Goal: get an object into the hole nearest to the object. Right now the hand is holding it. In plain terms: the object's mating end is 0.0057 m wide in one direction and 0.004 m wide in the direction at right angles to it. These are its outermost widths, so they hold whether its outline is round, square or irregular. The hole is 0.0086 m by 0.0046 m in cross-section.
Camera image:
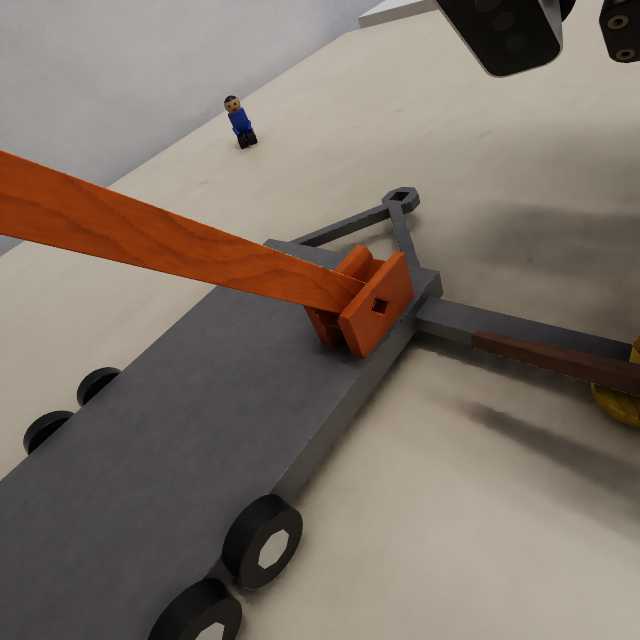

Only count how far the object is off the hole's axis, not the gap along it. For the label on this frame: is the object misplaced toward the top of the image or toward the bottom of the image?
Bottom

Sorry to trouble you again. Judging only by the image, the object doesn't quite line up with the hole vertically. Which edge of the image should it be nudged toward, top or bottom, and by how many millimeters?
Top, 1.6 mm

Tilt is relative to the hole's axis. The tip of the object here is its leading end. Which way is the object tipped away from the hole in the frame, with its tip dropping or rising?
dropping

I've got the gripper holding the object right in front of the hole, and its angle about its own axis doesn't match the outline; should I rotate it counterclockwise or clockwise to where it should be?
Rotate it 23° clockwise.

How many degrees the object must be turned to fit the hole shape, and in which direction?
23° clockwise

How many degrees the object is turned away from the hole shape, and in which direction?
23° counterclockwise

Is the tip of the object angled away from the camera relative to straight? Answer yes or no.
yes

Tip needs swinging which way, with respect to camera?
Toward the camera.
